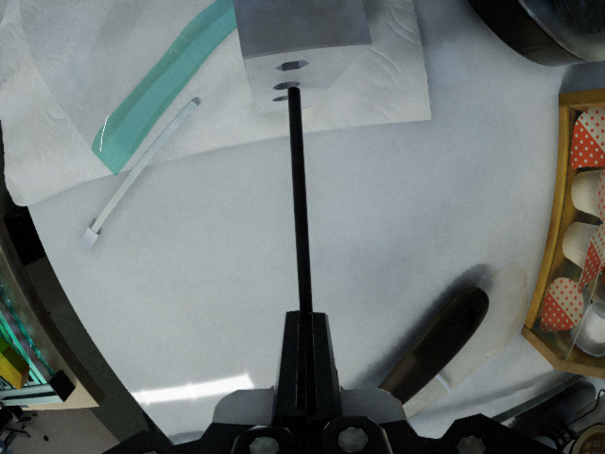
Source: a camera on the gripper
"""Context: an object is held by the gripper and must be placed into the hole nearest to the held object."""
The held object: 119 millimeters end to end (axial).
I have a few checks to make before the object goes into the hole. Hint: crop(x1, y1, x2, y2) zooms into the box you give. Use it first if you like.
crop(200, 50, 350, 200)
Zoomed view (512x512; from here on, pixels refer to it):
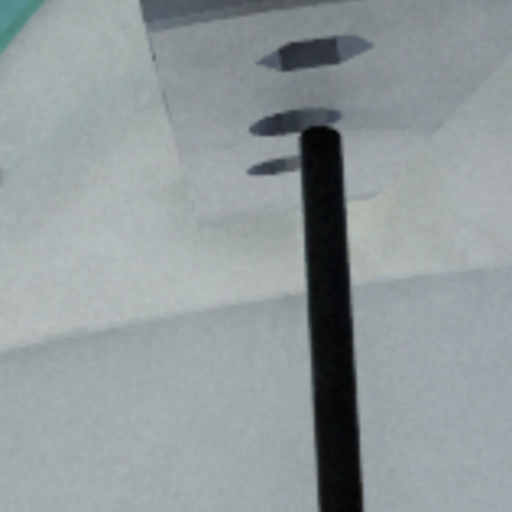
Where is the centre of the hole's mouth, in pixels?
(296, 122)
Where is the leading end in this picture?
(320, 138)
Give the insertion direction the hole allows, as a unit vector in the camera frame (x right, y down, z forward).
[-0.18, -0.95, -0.25]
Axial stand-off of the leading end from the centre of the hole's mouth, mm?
1.7 mm
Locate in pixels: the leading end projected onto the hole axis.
(299, 141)
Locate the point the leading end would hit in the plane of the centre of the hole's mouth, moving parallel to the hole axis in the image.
(317, 119)
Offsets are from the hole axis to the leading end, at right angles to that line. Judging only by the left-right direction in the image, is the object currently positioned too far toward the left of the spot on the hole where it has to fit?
No
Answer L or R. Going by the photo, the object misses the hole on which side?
R
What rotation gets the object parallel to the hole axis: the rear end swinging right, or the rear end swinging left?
right
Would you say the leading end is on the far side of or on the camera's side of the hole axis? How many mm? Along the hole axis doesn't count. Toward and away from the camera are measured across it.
far side, 0.4 mm
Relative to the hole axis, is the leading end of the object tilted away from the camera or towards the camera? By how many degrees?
away, 14°
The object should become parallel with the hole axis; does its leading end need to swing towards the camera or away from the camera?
towards
